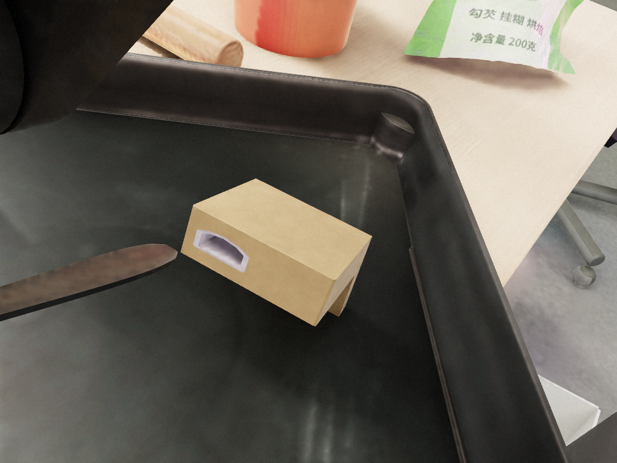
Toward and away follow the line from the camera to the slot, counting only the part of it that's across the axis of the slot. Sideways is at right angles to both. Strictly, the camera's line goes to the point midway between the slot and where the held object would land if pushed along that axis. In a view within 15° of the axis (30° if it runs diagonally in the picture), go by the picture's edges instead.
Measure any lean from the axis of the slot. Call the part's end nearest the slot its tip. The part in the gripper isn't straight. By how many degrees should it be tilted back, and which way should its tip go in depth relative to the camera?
8°, tip toward the camera
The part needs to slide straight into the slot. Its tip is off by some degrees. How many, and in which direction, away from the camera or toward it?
8 degrees, away from the camera.
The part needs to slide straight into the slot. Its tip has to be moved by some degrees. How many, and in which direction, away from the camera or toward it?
8 degrees, toward the camera.
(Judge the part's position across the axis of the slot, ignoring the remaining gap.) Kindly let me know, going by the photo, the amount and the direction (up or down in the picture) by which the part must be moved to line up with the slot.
Down, 7 mm
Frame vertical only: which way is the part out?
Toward the top
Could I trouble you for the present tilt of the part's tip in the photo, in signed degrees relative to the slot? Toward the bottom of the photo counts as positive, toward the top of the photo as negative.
+6°
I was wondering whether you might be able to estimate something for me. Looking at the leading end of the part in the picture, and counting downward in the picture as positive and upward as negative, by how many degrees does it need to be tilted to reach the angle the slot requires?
-6°
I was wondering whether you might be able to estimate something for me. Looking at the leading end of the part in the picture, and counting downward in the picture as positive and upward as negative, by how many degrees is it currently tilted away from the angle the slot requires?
+6°
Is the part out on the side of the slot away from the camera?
Yes
